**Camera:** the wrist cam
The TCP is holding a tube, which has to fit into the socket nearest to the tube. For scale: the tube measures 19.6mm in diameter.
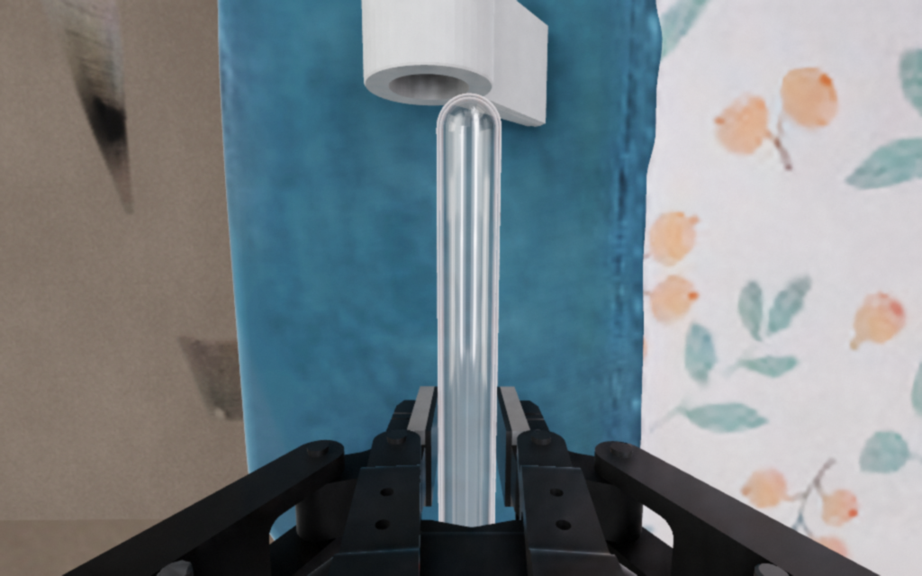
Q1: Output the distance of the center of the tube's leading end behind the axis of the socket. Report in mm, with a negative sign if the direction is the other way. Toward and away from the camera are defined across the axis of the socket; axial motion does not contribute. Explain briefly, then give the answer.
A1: Leading end at [469, 94], socket at [429, 88]
Gap along the axis ≈ 2.4 mm
Pushed straight in, it lands at [469, 86]
Its miss has a component of 2.3 px toward the viewer
Scale that way ≈ 1.07 px/mm
Offset = 2.3 / 1.07 = 2.1 mm
=> -2.1

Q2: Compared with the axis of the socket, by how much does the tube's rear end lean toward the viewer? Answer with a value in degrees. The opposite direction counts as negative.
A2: -2

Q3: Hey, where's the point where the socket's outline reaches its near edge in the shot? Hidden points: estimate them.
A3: [427, 73]

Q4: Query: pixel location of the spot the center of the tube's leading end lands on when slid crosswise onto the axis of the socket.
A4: [429, 96]
